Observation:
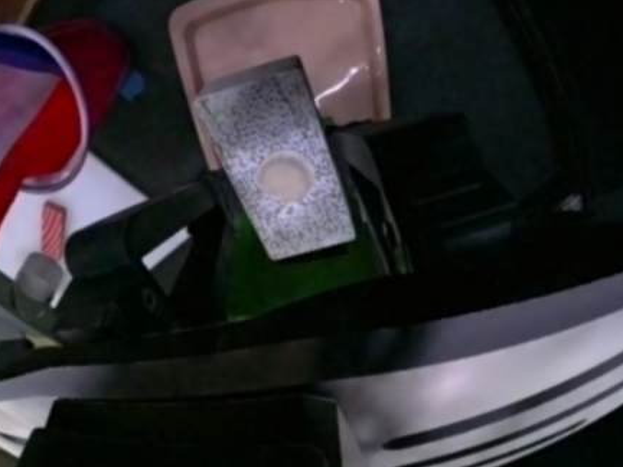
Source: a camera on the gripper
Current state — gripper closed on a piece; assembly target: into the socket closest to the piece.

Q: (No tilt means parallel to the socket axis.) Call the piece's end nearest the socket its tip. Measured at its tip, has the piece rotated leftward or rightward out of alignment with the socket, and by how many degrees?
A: Rightward, 8.0°

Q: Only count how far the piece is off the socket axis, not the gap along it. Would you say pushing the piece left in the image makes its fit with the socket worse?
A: No

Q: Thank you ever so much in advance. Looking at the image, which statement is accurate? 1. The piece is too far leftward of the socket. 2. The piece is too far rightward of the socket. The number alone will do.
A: 2

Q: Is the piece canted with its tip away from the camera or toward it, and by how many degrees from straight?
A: Tip toward the camera, 2.7°

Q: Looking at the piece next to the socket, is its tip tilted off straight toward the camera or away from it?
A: Its tip is tilted off toward the camera.

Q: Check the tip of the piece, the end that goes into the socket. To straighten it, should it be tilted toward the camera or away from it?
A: Away from it

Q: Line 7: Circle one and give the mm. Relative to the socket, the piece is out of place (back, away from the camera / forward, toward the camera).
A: Forward, toward the camera, 11 mm
